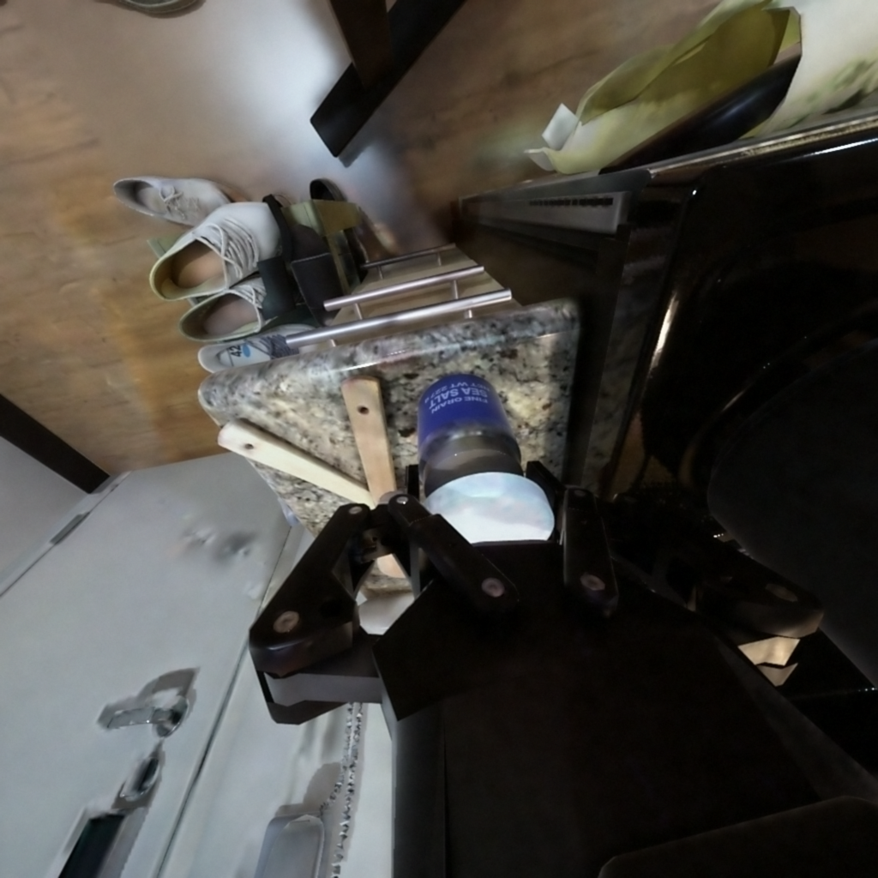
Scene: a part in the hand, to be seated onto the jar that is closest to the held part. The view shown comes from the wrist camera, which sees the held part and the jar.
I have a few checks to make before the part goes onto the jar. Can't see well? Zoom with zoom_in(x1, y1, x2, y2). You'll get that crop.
zoom_in(320, 360, 560, 600)
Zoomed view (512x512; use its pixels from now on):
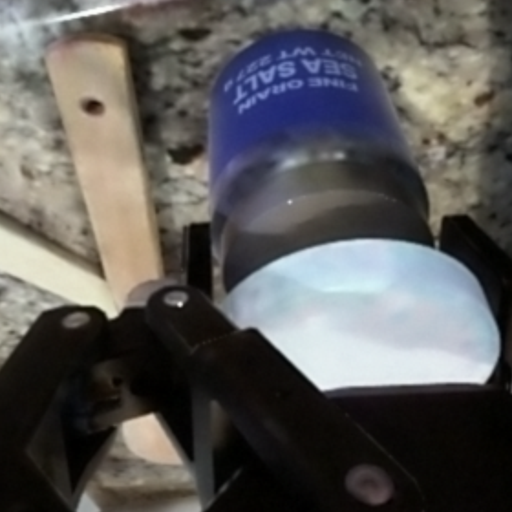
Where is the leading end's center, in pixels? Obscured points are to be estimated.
(345, 334)
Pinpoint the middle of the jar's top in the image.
(329, 272)
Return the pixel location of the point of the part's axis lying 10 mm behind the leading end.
(353, 371)
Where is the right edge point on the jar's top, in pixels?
(437, 249)
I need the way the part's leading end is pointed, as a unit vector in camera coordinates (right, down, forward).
[-0.07, -0.64, 0.76]
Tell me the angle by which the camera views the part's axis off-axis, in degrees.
57 degrees
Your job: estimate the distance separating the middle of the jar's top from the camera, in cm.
16.8 cm
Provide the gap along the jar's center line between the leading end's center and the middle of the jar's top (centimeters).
2.27 cm
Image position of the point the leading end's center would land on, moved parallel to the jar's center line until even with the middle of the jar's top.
(329, 262)
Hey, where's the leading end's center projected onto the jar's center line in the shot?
(345, 343)
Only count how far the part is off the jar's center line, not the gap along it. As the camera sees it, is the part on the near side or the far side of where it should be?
the near side
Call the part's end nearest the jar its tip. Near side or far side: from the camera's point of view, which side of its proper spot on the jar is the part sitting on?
Near side
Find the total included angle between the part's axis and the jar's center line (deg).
1 degree
